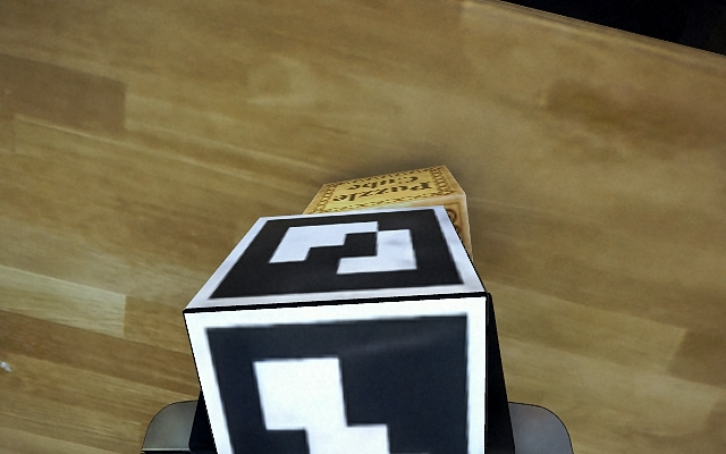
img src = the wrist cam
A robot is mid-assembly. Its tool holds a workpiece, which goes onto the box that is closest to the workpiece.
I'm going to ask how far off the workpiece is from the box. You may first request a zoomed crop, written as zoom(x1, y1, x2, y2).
zoom(160, 60, 550, 450)
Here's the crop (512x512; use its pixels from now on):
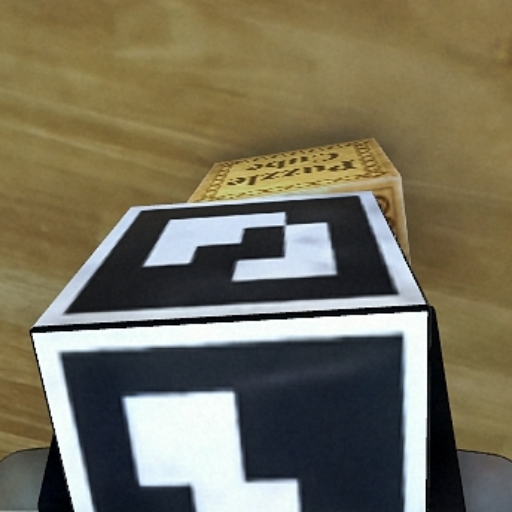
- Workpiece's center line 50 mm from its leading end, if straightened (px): (237, 447)
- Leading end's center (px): (260, 308)

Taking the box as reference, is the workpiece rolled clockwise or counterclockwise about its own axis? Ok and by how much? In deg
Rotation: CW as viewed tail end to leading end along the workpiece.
Clockwise, 5°

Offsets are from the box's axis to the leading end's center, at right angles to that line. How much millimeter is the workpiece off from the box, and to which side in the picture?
11.3 mm to the left

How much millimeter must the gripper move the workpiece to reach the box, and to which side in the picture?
11.3 mm to the right

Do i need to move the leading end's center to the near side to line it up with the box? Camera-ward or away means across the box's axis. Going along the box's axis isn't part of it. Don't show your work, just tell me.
No

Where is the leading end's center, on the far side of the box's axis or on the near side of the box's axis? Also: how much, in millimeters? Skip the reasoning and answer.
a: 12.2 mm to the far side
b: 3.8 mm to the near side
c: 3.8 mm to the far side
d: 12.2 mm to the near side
b
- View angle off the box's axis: 24°
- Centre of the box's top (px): (305, 295)

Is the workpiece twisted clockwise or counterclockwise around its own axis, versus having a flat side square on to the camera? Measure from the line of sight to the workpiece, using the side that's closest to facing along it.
Counterclockwise

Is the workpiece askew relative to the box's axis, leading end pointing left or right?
Left

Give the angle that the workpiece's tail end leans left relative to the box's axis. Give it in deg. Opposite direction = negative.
-2

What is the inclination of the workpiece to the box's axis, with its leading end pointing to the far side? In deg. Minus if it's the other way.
-2
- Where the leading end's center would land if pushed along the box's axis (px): (265, 278)
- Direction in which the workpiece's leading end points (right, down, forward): [0.03, -0.33, 0.94]
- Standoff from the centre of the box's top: 18.3 mm
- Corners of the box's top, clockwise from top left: (179, 208), (402, 174), (424, 376), (222, 399)
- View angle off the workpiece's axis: 28°
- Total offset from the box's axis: 11.9 mm
